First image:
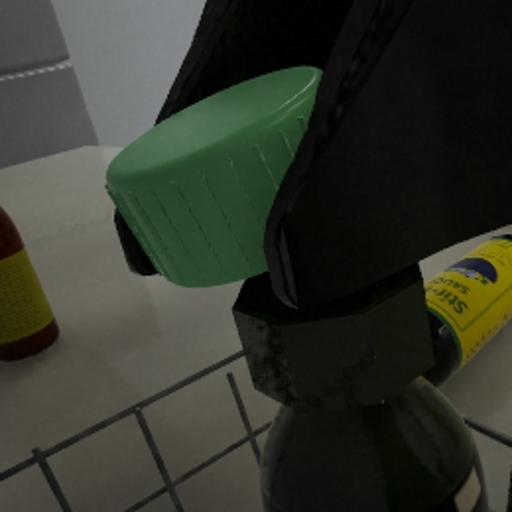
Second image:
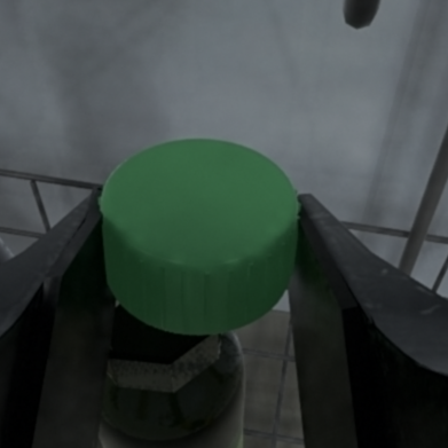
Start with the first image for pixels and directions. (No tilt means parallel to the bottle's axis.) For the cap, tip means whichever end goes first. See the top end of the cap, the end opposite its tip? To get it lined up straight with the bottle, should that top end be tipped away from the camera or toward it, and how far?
Away from the camera, 7 degrees.
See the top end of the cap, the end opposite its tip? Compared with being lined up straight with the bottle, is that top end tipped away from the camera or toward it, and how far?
Toward the camera, 7 degrees.
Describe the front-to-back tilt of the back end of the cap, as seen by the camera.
Leaning toward the camera
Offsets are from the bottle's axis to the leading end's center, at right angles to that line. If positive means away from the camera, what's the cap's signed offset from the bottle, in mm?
+6.1 mm
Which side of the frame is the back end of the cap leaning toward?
Left
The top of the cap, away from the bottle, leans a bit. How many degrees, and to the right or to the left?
12° to the left
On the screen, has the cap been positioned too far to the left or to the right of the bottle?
It has been positioned too far to the left.
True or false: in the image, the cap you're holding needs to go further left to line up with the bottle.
False
